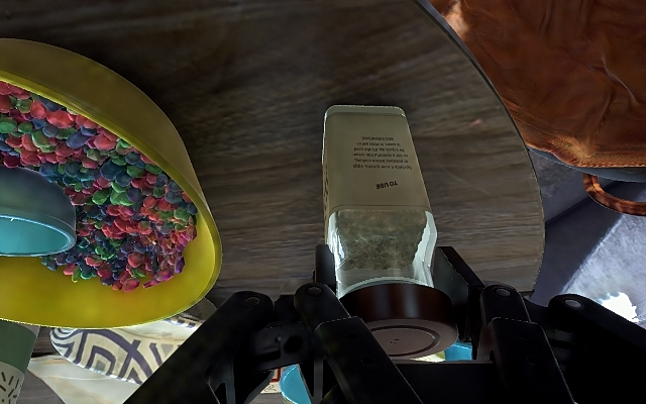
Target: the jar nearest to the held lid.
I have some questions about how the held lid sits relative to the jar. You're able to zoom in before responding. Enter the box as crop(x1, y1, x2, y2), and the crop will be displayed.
crop(290, 184, 510, 404)
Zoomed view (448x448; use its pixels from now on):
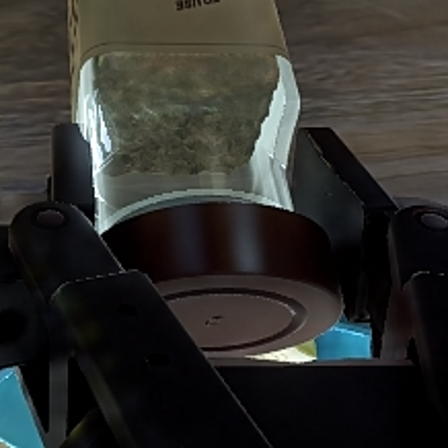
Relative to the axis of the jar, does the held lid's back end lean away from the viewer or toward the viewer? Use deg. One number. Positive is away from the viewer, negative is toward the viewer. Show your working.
If it were straight, the held lid would be seen about 63° from end-on
It's seen about 67° from end-on
Its back end leans 67 - 63 = 4° away from the viewer, so its leading end points toward the viewer
Final answer: 4
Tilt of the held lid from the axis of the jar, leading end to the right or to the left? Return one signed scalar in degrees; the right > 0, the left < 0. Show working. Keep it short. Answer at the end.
Leading end at [206, 255]
10 mm back along its center line: [212, 309]
If it were straight, that would be at [214, 307]
The difference has a component of 2.0 px to the left
At about 5.71 px/mm, that's 2.0 / 5.71 = 0.4 mm
Its back end leans asin(0.4 / 10) = 2° that way, so its leading end points to the right
Final answer: 2
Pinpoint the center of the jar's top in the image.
[193, 244]
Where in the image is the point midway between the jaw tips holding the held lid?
[187, 160]
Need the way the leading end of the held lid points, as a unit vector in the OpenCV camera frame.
[0.00, -0.78, 0.62]
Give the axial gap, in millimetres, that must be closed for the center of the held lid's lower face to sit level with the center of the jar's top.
2.1 mm
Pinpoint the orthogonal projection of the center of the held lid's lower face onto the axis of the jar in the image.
[195, 255]
